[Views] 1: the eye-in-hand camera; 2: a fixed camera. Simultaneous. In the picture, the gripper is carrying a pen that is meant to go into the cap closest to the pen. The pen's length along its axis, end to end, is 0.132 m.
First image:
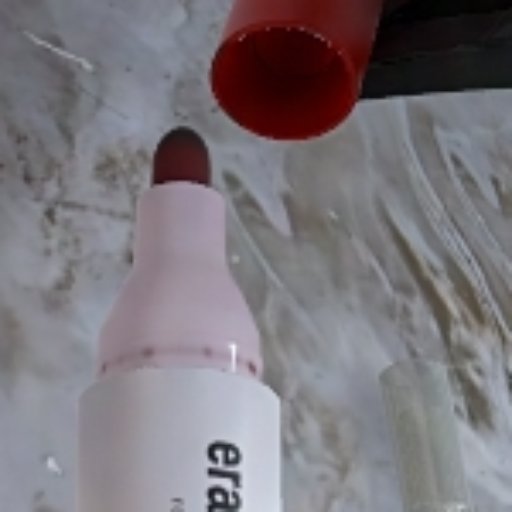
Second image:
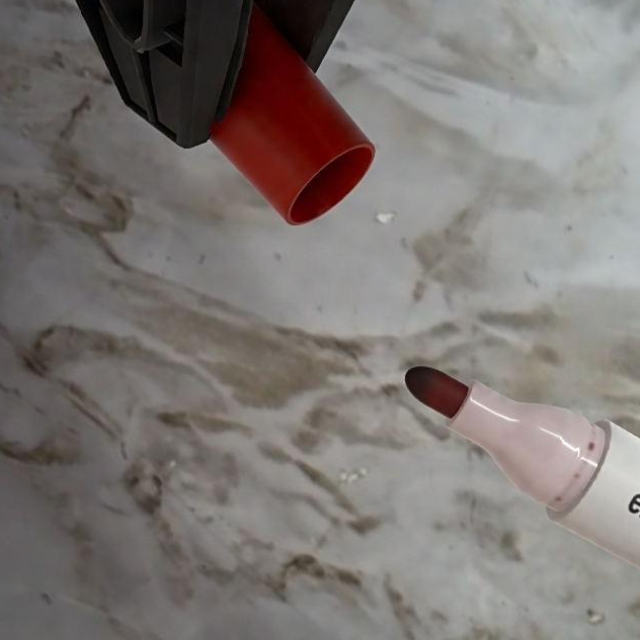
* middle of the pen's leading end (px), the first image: [182, 129]
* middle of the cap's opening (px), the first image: [283, 82]
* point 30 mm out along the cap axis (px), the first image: [239, 232]
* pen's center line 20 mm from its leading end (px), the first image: [179, 329]
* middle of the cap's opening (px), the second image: [331, 185]
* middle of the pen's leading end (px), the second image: [406, 372]
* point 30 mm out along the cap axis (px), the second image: [479, 354]
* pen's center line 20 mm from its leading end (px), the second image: [536, 446]
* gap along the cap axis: 26 mm
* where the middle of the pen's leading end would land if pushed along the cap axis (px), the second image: [273, 220]
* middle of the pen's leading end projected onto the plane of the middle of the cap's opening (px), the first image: [231, 12]
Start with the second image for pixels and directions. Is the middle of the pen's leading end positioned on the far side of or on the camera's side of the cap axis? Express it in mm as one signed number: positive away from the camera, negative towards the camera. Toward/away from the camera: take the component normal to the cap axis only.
-5
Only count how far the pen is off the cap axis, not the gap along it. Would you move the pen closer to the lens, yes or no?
No
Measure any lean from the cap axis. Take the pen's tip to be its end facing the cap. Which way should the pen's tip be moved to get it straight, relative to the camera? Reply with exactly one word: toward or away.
away
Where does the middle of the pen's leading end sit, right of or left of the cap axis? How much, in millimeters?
9 mm left
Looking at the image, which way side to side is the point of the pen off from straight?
Left
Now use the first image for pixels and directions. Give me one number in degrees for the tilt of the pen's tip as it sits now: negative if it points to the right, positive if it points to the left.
+14.4°
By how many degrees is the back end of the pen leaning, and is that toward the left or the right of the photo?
14.4°, toward the right.
